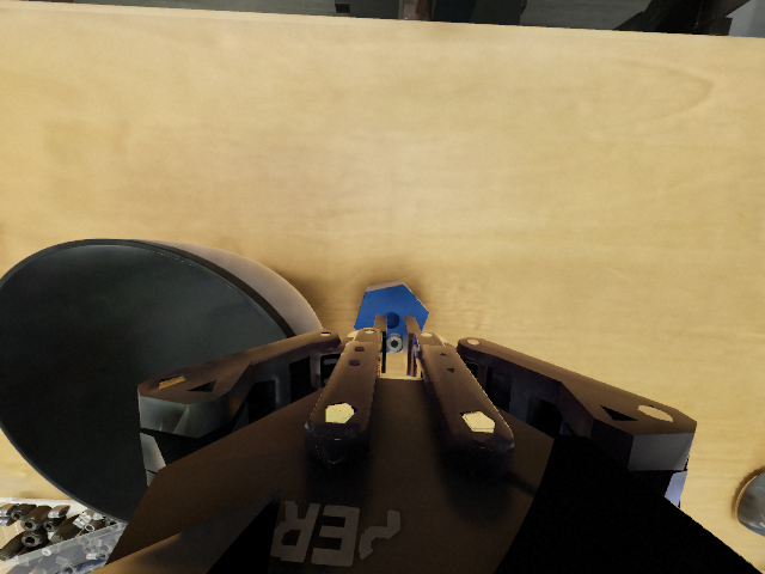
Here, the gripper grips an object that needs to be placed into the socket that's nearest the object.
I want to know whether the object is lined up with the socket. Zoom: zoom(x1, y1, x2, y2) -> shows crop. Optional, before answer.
zoom(330, 270, 450, 390)
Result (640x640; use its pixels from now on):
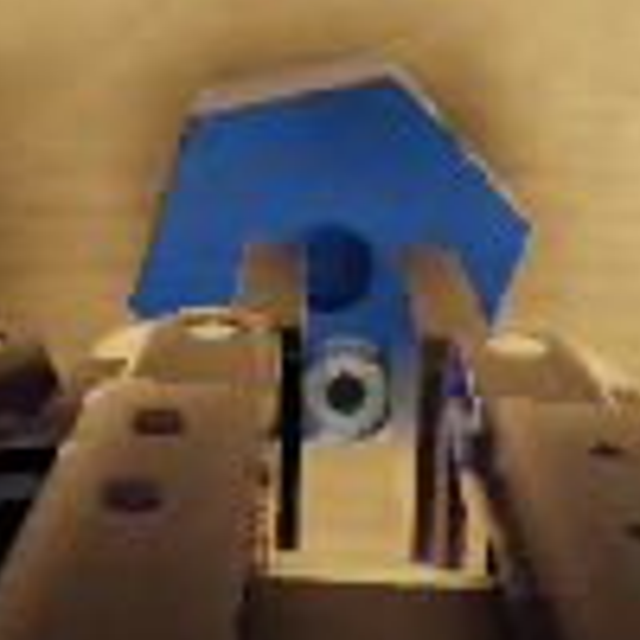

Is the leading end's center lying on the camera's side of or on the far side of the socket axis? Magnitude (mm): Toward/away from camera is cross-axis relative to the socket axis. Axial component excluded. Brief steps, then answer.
Leading end at [345, 380], socket at [328, 268]
Gap along the axis ≈ 24.1 mm
Pushed straight in, it lands at [336, 311]
Its miss has a component of 43.1 px away from the camera
Scale that way ≈ 6.69 px/mm
Offset = 43.1 / 6.69 = 6.4 mm
Final answer: Far side, 6.4 mm

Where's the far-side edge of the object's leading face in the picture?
[350, 426]

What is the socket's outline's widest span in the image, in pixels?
93 px

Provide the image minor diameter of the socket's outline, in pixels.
88 px

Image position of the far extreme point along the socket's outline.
[333, 312]

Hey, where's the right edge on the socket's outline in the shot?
[374, 262]

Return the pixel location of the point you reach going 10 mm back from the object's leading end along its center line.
[347, 395]

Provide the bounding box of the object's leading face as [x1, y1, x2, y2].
[300, 335, 390, 426]

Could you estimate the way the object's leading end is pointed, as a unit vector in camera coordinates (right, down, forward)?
[0.03, 0.07, 1.00]

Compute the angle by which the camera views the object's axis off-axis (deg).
10°

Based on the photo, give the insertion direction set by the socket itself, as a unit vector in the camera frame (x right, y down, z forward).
[0.00, -0.17, 0.98]

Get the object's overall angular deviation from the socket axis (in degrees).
14°
